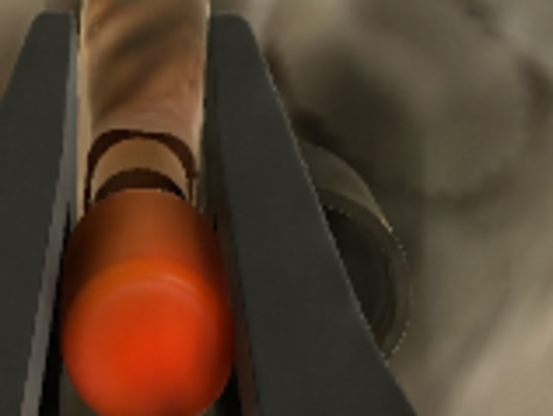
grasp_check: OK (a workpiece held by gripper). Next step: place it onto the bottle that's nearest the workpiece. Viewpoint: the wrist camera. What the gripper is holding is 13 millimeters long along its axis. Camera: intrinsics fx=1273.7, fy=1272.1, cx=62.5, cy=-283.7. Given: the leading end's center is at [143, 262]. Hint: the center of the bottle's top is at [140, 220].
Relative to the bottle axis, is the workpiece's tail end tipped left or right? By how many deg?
1 degree right
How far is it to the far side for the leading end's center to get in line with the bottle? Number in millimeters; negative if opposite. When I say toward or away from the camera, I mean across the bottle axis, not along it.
2
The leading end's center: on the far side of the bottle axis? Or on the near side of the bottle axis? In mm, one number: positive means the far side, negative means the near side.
-2
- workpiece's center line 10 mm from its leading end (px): [147, 326]
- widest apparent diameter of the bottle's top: 105 px
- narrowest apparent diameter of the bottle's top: 102 px
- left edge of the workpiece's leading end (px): [62, 262]
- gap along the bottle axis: 16 mm
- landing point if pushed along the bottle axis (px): [142, 193]
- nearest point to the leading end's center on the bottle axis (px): [141, 293]
